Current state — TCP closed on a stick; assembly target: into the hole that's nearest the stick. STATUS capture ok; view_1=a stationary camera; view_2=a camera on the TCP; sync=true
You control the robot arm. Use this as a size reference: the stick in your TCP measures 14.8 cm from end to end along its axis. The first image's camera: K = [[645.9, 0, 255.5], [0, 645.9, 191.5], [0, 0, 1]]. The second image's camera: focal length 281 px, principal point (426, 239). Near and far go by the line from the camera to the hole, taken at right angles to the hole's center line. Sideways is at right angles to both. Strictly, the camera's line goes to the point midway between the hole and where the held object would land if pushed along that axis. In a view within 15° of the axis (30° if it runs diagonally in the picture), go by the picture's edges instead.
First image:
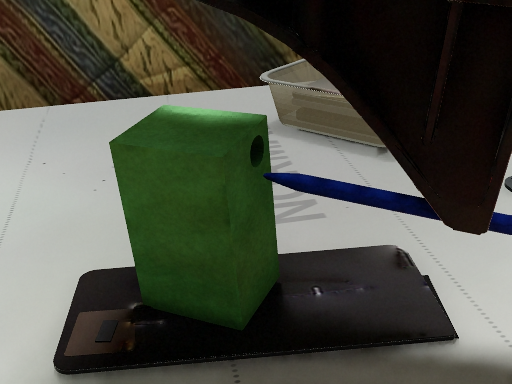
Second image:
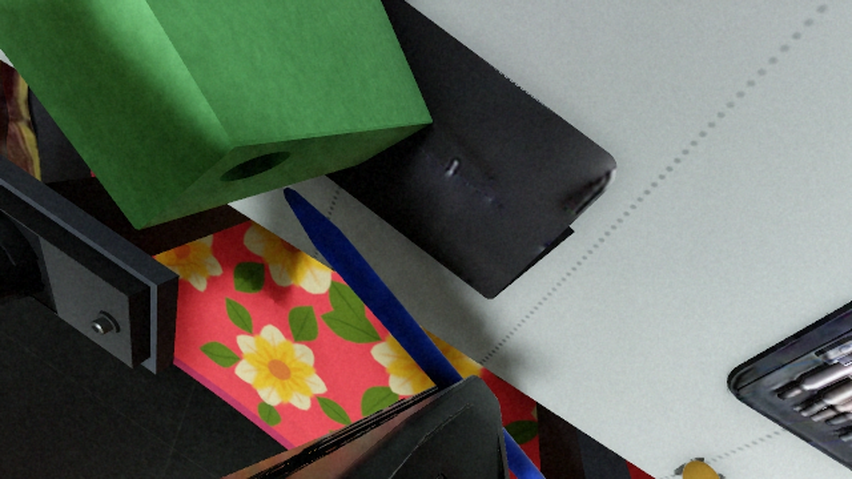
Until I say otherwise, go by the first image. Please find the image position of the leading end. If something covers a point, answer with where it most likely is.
(263, 175)

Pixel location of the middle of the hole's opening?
(257, 151)

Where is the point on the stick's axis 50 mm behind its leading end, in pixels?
(407, 203)

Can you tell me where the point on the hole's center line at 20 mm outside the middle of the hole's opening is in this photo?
(310, 158)

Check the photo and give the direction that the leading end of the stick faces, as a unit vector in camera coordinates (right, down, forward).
[-0.95, -0.20, 0.24]

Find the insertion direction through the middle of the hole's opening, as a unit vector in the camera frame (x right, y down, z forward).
[-0.90, -0.14, 0.40]

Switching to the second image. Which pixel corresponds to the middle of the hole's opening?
(257, 166)

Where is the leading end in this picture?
(285, 188)

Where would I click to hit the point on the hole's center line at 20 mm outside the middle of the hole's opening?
(318, 267)

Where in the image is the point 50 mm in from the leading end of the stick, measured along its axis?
(426, 354)

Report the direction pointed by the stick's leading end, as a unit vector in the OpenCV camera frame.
[-0.56, -0.78, -0.28]

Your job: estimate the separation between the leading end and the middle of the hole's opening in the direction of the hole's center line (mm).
4.0 mm

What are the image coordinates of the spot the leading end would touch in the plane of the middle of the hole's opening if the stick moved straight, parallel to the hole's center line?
(274, 169)

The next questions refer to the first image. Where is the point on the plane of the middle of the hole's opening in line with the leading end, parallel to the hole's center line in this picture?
(253, 173)

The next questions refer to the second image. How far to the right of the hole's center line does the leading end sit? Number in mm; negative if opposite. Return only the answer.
+2.2

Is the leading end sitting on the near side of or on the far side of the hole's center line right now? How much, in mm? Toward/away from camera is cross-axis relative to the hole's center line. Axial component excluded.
far side, 7.7 mm

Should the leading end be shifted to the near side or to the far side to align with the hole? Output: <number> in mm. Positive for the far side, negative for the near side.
-7.7

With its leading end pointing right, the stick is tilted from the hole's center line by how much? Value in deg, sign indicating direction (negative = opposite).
-10

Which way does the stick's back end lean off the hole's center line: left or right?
right
